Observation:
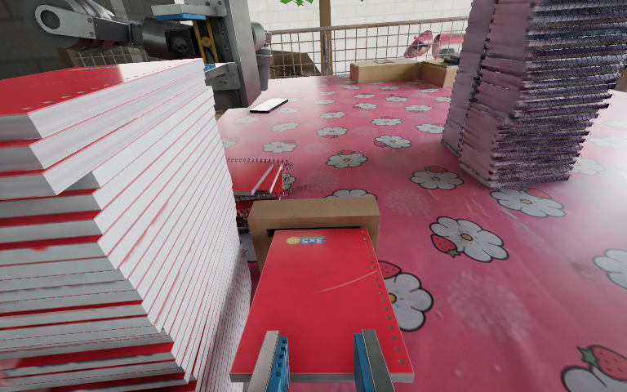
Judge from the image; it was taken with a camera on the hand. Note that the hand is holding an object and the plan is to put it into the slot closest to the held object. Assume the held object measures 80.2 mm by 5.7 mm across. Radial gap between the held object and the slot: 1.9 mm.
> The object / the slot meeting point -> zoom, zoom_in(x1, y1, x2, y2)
zoom_in(210, 142, 460, 392)
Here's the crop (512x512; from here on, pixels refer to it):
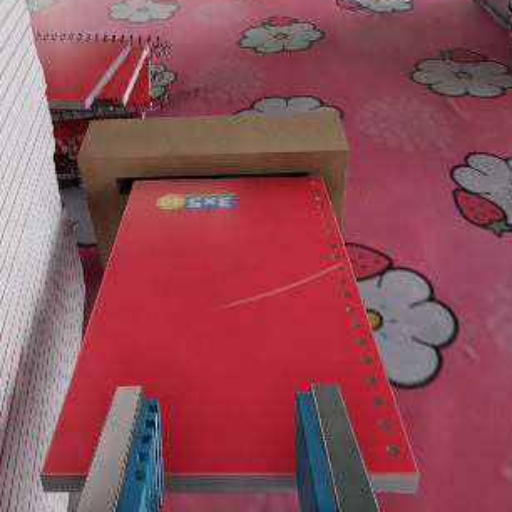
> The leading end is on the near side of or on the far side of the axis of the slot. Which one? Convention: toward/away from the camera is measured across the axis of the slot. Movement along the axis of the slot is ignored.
near side
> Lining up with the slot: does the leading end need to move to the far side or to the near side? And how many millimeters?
far side, 2.3 mm
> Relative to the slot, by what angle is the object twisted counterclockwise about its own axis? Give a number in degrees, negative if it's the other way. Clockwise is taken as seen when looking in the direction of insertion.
-1
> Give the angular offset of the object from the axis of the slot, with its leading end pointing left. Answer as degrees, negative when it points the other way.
0
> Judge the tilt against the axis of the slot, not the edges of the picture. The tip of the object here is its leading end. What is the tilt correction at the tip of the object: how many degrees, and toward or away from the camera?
10° toward the camera
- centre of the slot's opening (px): (212, 183)
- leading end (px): (227, 184)
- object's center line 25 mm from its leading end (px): (227, 216)
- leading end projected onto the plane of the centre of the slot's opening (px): (227, 179)
